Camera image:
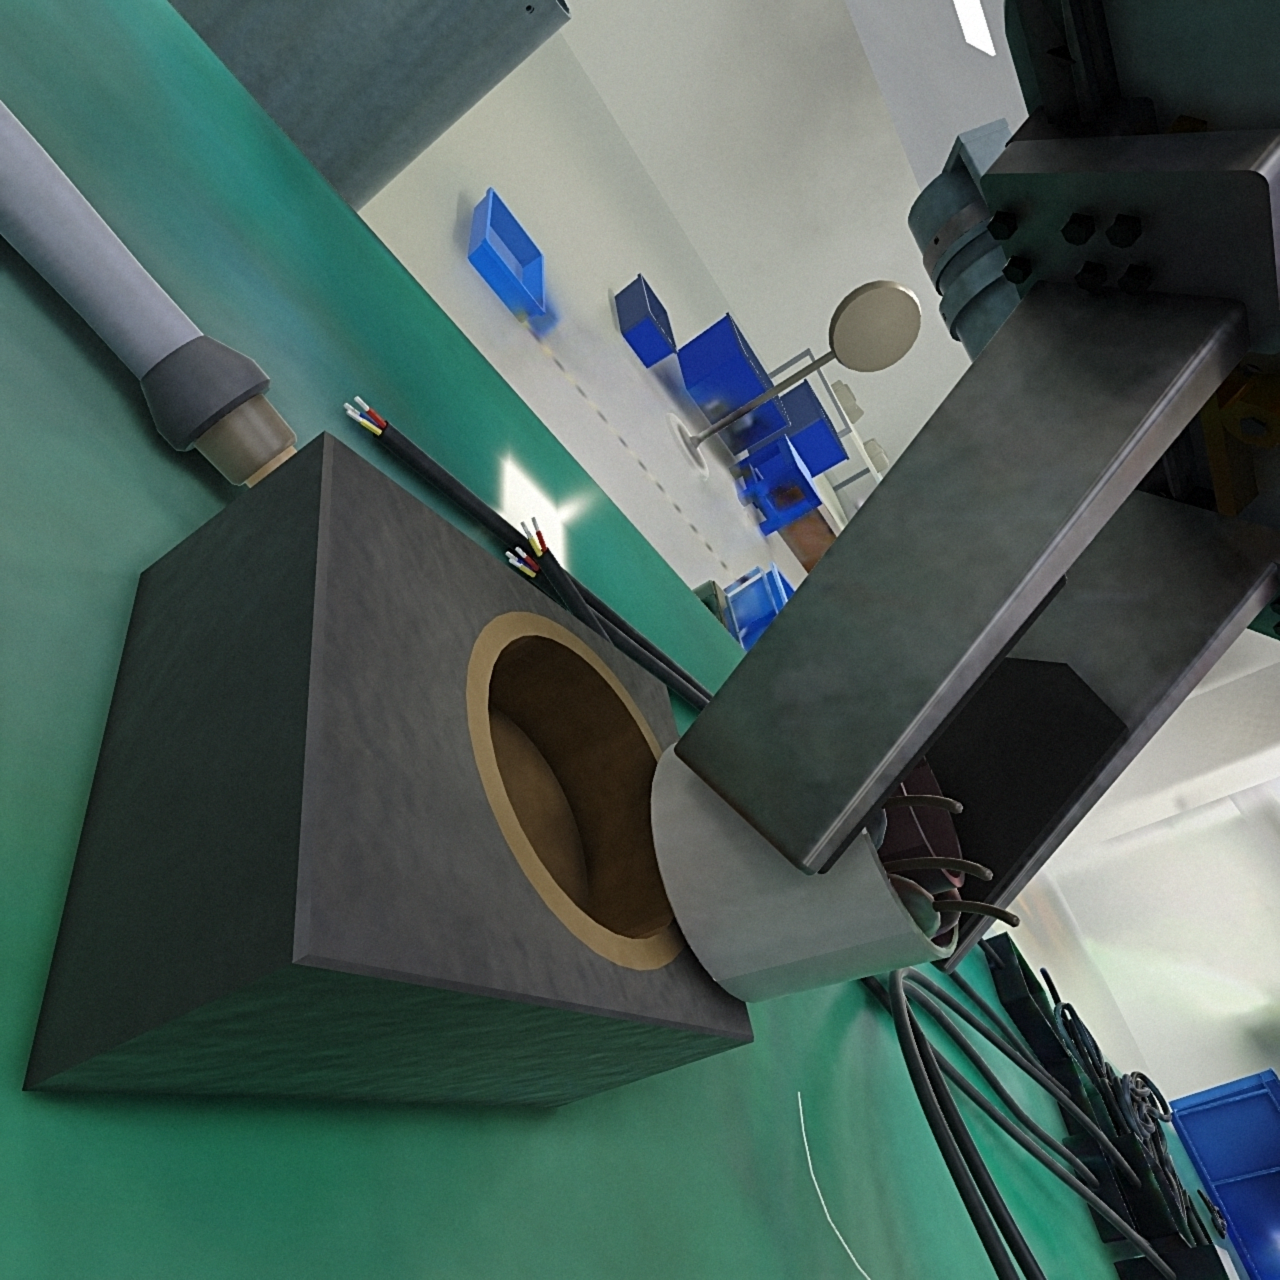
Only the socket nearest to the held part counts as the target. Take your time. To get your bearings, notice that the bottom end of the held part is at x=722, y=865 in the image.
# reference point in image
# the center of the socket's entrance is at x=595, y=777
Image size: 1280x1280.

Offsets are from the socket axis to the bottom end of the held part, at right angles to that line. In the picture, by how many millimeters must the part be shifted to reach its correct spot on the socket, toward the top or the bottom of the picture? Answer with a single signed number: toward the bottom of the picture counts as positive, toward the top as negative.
-21.1 mm
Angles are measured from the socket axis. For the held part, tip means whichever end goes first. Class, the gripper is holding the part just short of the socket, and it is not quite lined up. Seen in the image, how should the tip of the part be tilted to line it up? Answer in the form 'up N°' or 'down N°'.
down 4°
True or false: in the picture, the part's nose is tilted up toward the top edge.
True
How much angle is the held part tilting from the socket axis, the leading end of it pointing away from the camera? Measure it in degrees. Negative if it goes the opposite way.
4
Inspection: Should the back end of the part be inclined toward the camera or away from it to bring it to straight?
The back end should be inclined 4° away from the camera.
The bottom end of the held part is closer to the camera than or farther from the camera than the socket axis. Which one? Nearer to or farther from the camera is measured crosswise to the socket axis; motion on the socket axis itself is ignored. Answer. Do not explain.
farther
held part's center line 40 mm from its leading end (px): x=945, y=792
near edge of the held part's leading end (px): x=666, y=900
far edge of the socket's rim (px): x=656, y=761
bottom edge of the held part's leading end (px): x=770, y=994
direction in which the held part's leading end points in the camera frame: [-0.82, 0.39, 0.42]
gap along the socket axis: 3.7 mm
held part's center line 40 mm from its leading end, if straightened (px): x=939, y=773
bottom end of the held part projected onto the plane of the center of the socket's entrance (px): x=703, y=872
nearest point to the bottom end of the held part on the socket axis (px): x=615, y=767
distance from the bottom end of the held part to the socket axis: 31.8 mm
